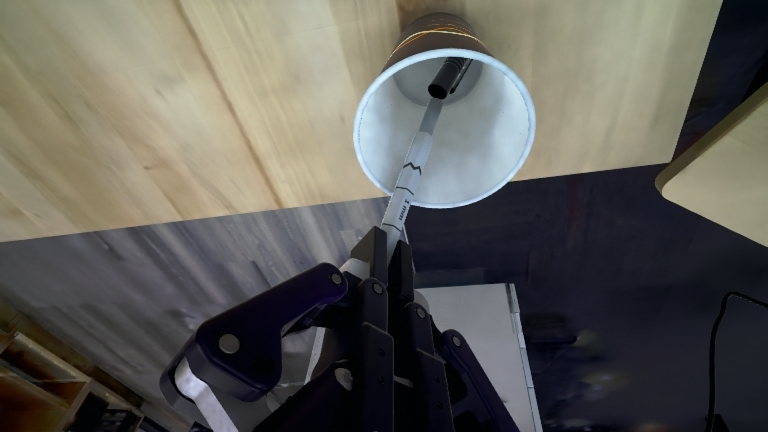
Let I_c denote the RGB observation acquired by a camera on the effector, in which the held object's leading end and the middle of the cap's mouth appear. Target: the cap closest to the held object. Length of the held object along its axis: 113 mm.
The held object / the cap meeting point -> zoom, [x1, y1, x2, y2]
[380, 70, 480, 170]
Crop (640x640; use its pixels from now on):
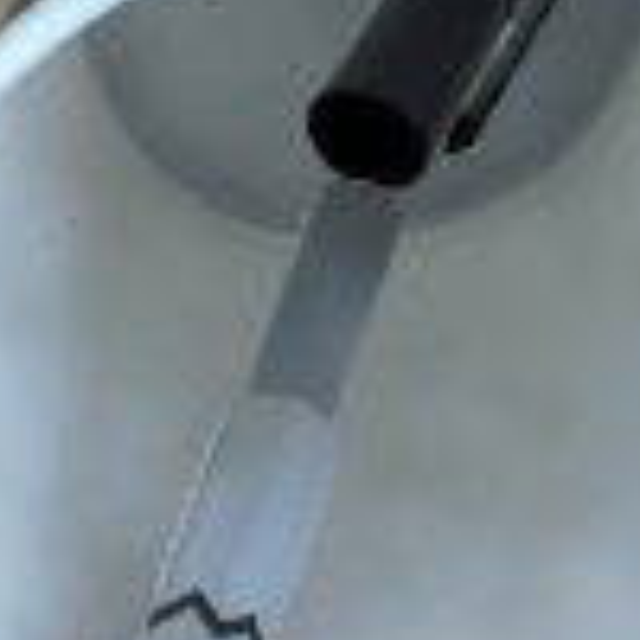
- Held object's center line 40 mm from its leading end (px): [235, 551]
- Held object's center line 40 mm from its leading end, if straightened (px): [166, 536]
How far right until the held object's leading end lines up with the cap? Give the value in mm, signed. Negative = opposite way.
-2.8
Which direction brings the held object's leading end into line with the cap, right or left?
Left
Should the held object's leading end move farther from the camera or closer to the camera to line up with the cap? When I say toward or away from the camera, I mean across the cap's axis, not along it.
Closer
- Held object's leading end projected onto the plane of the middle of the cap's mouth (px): [377, 181]
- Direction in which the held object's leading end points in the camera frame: [0.32, -0.85, 0.42]
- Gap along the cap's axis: 4.5 mm
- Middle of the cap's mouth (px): [365, 140]
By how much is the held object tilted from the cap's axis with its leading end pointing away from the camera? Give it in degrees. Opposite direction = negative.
4.2
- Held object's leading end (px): [357, 214]
